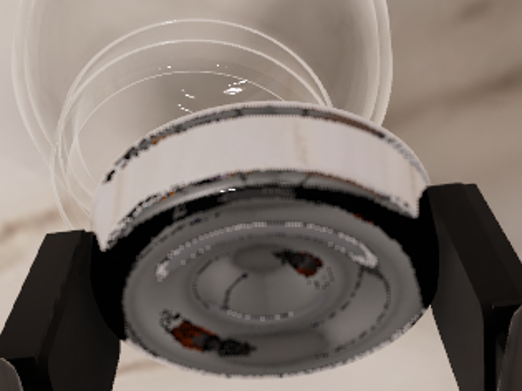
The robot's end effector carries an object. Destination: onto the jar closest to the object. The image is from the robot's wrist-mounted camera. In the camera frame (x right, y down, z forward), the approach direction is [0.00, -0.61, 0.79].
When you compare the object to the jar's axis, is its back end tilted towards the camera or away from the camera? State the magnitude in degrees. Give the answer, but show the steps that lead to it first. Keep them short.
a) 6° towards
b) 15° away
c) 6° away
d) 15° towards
Leading end at x=261, y=222
10 mm back along its center line: x=265, y=275
If it were straight, that would be at x=263, y=263
The difference has a component of 13.5 px away from the camera
At about 5.25 px/mm, that's 13.5 / 5.25 = 2.6 mm
Its back end leans asin(2.6 / 10) = 15° that way, so its leading end points towards the camera
So: b
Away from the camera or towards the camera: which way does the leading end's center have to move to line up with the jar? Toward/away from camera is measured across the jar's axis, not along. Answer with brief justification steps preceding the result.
Leading end at x=261, y=222, jar at x=196, y=192
Gap along the axis ≈ 9.7 mm
Pushed straight on, it lands at x=260, y=187
Its miss has a component of 4.6 px towards the camera
Scale that way ≈ 5.04 px/mm
Offset = 4.6 / 5.04 = 0.9 mm
So: away
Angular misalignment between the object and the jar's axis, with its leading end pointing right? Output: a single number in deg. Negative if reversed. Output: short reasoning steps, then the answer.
Leading end at x=261, y=222
10 mm back along its center line: x=265, y=275
If it were straight, that would be at x=263, y=263
The difference has a component of 2.5 px right
At about 6.78 px/mm, that's 2.5 / 6.78 = 0.4 mm
Its back end leans asin(0.4 / 10) = 2° that way, so its leading end points left
So: -2
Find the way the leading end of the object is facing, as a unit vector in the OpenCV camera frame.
[-0.04, -0.79, 0.61]
